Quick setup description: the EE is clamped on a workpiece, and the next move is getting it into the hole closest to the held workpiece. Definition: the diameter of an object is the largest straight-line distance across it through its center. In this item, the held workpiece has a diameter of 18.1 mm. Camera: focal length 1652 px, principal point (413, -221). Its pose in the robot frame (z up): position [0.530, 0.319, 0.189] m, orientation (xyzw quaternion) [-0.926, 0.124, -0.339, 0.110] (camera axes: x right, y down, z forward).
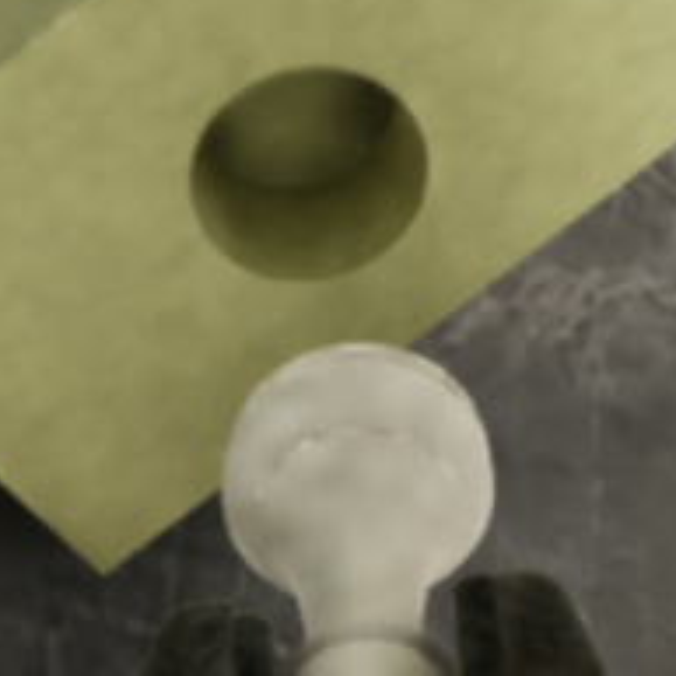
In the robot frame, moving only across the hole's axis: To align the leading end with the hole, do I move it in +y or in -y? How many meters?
0.0018 m +y
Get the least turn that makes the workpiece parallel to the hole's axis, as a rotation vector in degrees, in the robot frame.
[0, 5, 3]
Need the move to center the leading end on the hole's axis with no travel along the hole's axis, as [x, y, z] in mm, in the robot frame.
[-0.1, 1.8, 0.9]
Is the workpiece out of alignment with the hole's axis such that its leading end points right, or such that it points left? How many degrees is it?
5° right
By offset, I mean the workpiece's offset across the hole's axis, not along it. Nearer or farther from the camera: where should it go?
nearer
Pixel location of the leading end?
(356, 448)
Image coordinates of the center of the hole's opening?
(310, 176)
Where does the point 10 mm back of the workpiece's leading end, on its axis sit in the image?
(360, 553)
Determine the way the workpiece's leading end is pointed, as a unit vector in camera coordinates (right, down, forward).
[-0.06, -0.28, 0.96]
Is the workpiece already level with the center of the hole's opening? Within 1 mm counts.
No
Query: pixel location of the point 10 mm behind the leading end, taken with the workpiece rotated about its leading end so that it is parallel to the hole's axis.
(375, 551)
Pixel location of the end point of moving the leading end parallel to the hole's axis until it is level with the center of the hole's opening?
(311, 196)
